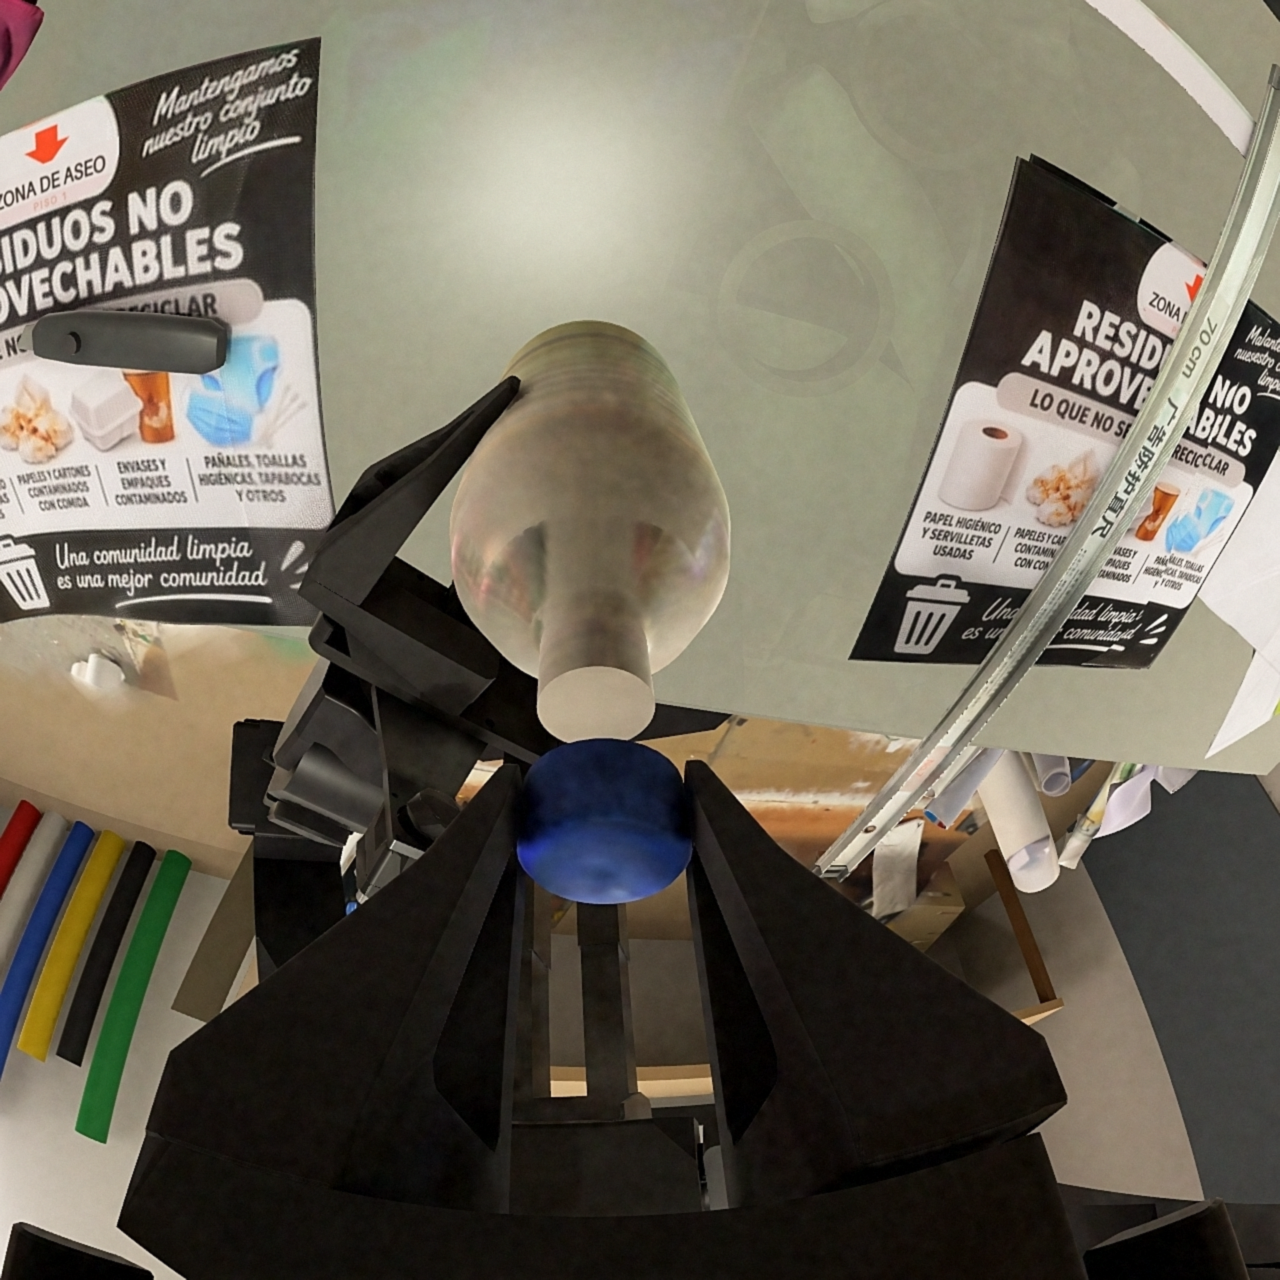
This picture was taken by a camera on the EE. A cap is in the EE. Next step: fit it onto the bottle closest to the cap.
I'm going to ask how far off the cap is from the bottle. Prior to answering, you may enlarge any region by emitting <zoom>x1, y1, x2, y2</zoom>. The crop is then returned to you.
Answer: <zoom>450, 550, 830, 930</zoom>
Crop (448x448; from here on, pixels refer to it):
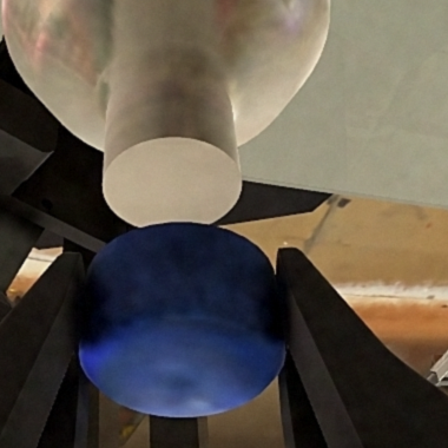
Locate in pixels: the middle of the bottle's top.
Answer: x=172, y=188
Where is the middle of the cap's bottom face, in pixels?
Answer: x=180, y=287
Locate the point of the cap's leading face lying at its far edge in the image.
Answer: x=183, y=342
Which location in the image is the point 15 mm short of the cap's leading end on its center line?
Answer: x=182, y=371
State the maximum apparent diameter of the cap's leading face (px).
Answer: 189 px
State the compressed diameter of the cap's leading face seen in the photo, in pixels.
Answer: 121 px
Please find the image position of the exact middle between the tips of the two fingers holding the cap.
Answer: x=180, y=281
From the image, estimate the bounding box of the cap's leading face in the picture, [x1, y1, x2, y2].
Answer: [86, 221, 275, 342]
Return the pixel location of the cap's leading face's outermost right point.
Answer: x=275, y=284
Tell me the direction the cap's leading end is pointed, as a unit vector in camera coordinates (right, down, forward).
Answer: [-0.05, -0.59, 0.81]
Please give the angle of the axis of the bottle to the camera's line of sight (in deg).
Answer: 47°
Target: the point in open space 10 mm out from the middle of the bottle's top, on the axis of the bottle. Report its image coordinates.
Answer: x=174, y=232
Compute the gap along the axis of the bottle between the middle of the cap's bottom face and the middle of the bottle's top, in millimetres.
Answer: 23 mm
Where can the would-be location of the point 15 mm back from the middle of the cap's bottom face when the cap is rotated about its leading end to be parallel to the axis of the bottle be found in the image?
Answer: x=185, y=376
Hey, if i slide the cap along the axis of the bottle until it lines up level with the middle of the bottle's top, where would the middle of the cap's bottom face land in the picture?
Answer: x=175, y=176
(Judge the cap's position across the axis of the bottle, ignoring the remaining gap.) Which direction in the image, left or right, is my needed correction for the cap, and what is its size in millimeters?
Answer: Left, 1 mm
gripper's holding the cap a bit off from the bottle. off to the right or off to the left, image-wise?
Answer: to the right
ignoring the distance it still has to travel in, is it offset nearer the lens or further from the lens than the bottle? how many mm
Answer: nearer the lens, 3 mm
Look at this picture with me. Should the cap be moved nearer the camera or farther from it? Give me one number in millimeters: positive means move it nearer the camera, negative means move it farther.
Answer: -3 mm
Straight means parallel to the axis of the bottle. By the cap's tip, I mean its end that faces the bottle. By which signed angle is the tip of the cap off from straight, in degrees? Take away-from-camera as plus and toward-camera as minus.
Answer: +5°
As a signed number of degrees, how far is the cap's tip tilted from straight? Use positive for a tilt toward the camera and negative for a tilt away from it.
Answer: -5°
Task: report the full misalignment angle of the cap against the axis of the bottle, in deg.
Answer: 5°
